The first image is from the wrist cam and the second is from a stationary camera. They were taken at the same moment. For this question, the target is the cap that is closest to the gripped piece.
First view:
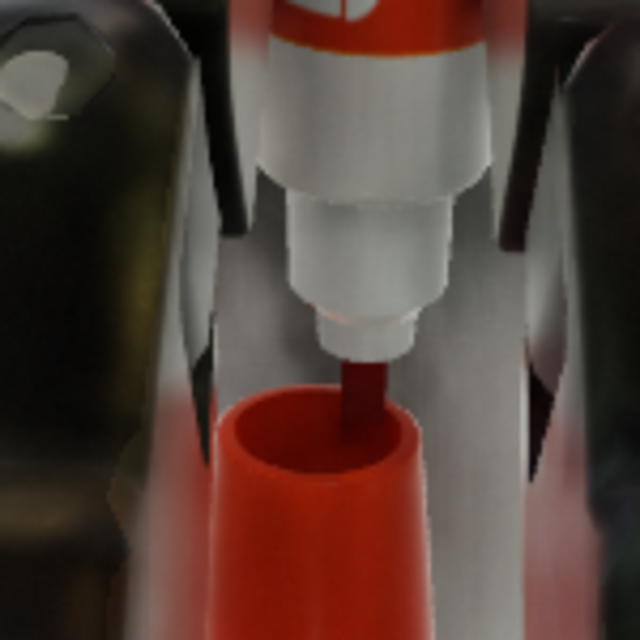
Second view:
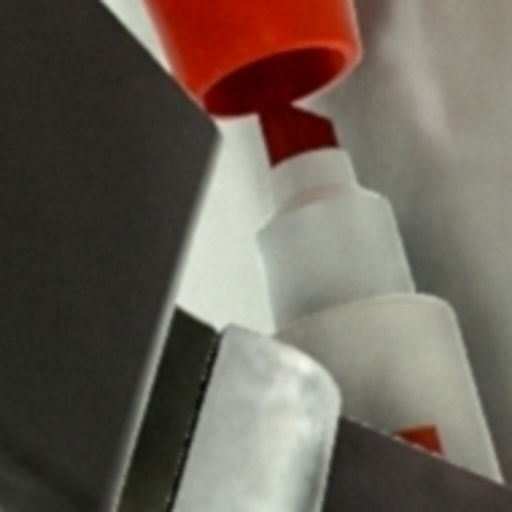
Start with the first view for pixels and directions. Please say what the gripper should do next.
Tilt the gripped piece's back end 2.0° to the far side, pivoting on its leading end. Move the gripped piece 0.0032 m left and 0.0020 m to the near side. Then push it straight in.
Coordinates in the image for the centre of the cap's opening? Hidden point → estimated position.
(318, 430)
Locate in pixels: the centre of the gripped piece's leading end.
(363, 410)
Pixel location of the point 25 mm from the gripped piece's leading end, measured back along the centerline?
(373, 99)
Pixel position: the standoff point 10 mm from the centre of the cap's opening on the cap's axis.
(320, 310)
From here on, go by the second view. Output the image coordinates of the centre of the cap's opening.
(272, 82)
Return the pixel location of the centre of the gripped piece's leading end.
(281, 104)
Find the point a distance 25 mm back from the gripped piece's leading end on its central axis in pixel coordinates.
(353, 388)
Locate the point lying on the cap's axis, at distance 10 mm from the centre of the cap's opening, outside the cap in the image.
(306, 195)
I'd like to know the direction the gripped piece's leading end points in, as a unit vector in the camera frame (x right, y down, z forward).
[-0.20, -0.96, 0.20]
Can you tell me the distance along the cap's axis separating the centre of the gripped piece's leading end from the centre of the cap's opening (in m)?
0.0006 m
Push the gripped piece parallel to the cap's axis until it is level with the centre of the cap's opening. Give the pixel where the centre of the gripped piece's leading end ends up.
(279, 97)
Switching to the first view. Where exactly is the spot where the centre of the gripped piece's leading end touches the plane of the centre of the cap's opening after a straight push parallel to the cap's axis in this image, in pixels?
(363, 417)
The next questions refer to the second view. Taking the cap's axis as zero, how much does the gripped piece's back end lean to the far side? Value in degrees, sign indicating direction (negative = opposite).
-0.9
